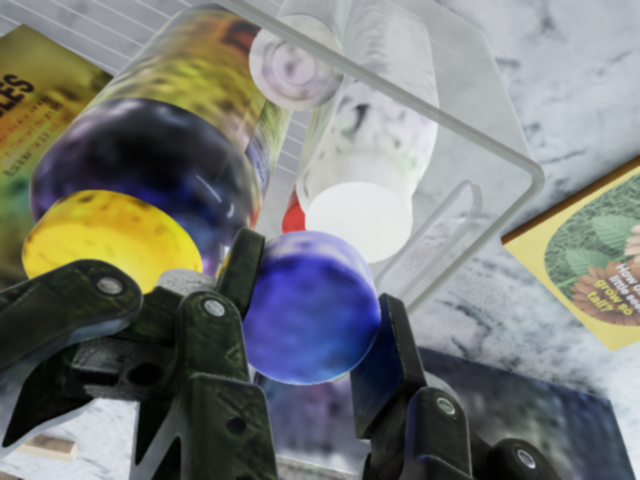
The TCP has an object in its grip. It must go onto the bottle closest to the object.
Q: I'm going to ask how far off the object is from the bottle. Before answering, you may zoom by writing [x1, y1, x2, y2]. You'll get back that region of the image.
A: [150, 60, 510, 420]
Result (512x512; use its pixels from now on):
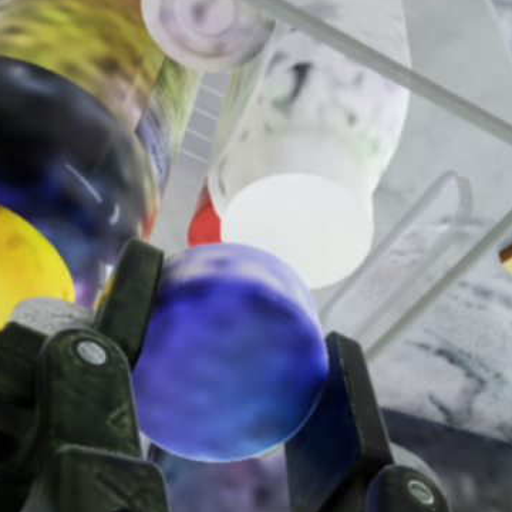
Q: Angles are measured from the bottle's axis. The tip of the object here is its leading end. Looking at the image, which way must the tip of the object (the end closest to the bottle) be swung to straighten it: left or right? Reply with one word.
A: right
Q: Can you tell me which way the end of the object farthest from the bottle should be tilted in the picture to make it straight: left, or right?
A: Left
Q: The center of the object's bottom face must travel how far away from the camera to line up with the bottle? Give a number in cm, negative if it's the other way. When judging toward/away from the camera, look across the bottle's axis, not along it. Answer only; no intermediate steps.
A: 0.06
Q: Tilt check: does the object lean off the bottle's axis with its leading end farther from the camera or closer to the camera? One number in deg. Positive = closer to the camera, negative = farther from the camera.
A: -18
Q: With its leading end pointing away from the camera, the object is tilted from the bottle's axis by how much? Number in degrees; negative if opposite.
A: 18
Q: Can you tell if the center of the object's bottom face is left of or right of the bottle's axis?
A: left
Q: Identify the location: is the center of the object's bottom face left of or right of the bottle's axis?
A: left
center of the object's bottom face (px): (220, 331)
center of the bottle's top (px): (295, 236)
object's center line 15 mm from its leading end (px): (220, 372)
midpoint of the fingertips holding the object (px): (225, 324)
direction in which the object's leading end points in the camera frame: [-0.02, -0.41, 0.91]
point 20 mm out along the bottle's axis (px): (290, 295)
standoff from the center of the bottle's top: 3.34 cm
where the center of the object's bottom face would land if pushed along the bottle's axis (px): (240, 226)
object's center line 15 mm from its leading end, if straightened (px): (209, 390)
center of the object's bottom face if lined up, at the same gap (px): (285, 342)
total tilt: 19°
